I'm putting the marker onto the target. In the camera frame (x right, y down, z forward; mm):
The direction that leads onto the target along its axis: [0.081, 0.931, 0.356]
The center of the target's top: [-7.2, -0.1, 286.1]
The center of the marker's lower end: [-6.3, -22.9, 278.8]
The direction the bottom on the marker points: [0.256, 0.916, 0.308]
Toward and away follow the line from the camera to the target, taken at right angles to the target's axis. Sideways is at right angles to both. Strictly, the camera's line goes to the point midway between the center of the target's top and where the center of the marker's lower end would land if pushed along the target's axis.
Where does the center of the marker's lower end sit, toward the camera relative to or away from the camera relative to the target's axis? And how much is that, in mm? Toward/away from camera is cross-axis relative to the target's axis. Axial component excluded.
away, 1 mm

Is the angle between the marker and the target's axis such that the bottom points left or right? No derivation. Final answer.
right

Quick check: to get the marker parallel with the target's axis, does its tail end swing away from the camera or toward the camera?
toward

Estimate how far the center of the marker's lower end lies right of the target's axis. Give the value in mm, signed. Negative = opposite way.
3
